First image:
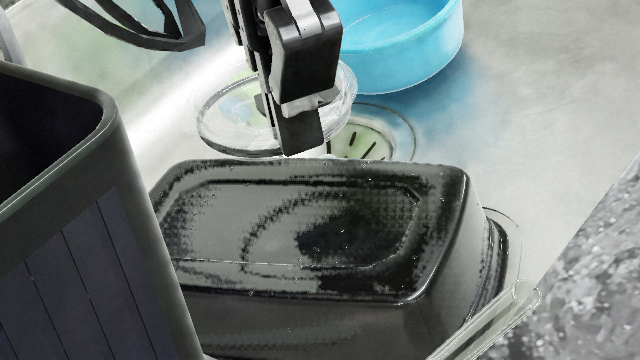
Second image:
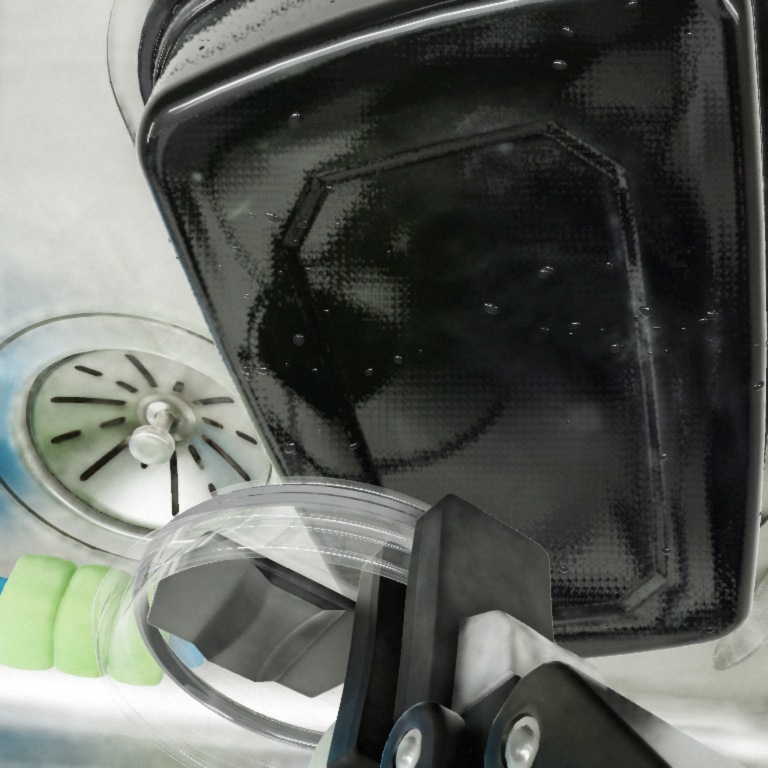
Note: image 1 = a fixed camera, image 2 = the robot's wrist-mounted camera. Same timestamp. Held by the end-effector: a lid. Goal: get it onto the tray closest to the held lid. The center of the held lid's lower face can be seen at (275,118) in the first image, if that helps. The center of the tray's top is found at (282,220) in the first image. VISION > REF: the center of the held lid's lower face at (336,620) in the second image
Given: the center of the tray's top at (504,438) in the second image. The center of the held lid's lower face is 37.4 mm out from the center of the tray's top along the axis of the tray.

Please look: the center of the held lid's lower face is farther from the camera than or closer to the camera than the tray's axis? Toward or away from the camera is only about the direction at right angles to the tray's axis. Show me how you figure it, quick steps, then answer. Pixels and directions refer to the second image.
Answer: The second image: leading end at (336,620), tray at (504,438)
The first image: leading end at (275,118), tray at (282,220)
Let g be the gap along the axis, d the offset away from the second image's camera, and s the offset to the right in the second image
s ≈ -34.4 mm
In the second image it looks 34.8 mm out along the axis: 0.66 g + 0.74 d + 0.11 s = 34.8
In the first image it looks 11.5 mm across the axis (right is positive): -0.7 d - 0.71 s = 11.5
Solving: g = 37.8 mm, d = 18.5 mm
Answer: Farther
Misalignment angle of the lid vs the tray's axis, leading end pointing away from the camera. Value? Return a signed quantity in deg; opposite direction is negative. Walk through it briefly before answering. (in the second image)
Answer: If it were straight, the lid would be seen about 55° from end-on
It's seen about 54° from end-on
Its tail end leans 55 - 54 = 1° closer to the camera, so its leading end points farther from the camera
Answer: +1
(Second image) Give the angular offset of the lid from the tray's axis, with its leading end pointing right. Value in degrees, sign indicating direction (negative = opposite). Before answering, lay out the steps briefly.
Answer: Leading end at (336,620)
10 mm back along its center line: (327,663)
If it were straight, that would be at (330,664)
The difference has a component of 3.4 px left
At about 5.12 px/mm, that's 3.4 / 5.12 = 0.7 mm
Its tail end leans asin(0.7 / 10) = 4° that way, so its leading end points right
Answer: +4
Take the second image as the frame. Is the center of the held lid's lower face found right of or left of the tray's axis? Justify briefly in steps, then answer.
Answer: Leading end at (336,620), tray at (504,438)
Gap along the axis ≈ 37.4 mm
Pushed straight on, it lands at (355,489)
Its miss has a component of 147.1 px left
Scale that way ≈ 4.27 px/mm
Offset = 147.1 / 4.27 = 34.4 mm
Answer: Left
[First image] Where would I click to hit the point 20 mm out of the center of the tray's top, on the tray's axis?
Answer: (273,190)
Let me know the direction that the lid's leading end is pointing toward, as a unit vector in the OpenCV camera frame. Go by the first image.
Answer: [0.15, 0.82, 0.56]
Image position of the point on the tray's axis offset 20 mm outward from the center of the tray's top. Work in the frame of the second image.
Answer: (509,502)
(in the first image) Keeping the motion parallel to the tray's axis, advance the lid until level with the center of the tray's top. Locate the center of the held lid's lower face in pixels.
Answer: (291,174)
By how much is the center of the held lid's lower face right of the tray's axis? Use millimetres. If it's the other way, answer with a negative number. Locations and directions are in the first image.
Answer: +11.1
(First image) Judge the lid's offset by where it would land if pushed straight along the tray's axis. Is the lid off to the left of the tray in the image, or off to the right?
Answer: It's off to the right.
